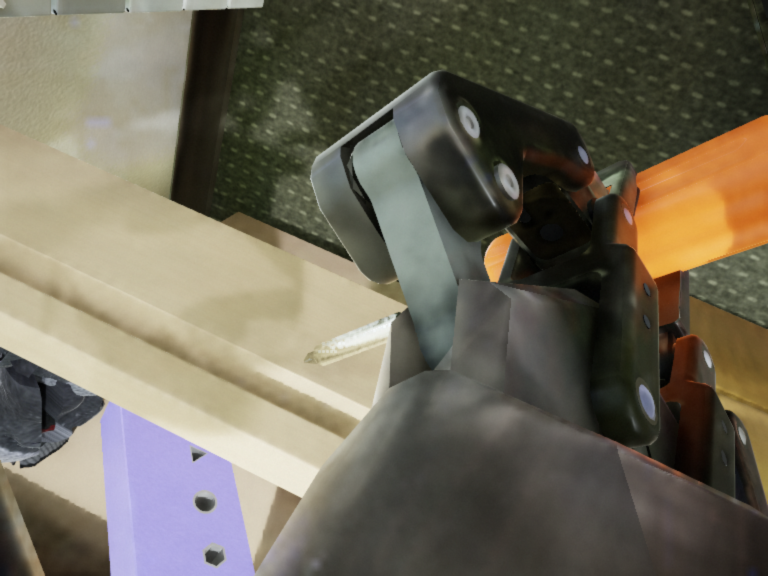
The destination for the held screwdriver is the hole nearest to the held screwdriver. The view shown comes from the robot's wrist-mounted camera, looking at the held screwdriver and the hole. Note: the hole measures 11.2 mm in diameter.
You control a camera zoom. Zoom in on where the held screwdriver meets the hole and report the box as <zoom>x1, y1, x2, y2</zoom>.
<zoom>110, 230, 420, 540</zoom>
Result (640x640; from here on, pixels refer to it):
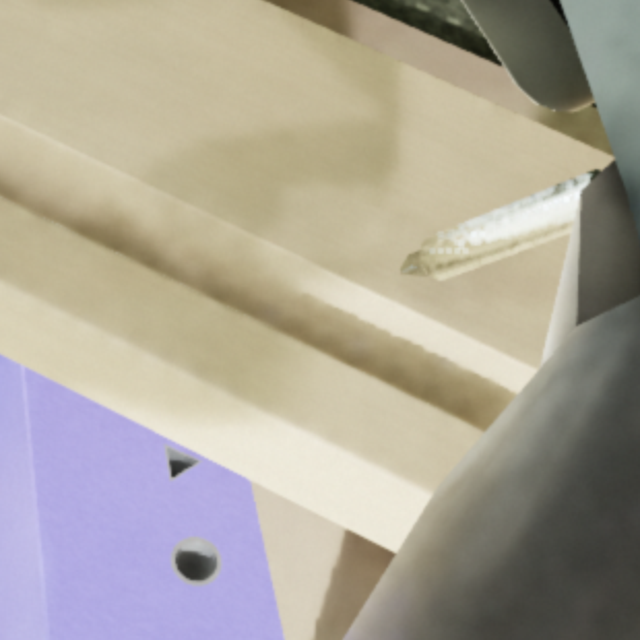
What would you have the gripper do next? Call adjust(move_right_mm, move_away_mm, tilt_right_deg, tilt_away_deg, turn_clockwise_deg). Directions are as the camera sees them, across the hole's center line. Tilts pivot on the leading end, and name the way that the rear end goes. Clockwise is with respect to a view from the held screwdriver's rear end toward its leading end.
adjust(0.1, 0.1, -22, 11, 0)
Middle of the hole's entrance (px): x=196, y=561
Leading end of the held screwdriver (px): x=401, y=271
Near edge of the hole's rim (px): x=185, y=577
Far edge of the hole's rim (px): x=207, y=545
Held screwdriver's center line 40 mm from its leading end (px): x=535, y=218
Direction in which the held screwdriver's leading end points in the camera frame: [-0.72, 0.33, 0.61]
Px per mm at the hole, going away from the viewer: 3.5
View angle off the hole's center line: 34 degrees
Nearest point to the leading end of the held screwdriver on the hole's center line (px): x=401, y=271
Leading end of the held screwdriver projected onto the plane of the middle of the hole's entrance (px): x=196, y=561
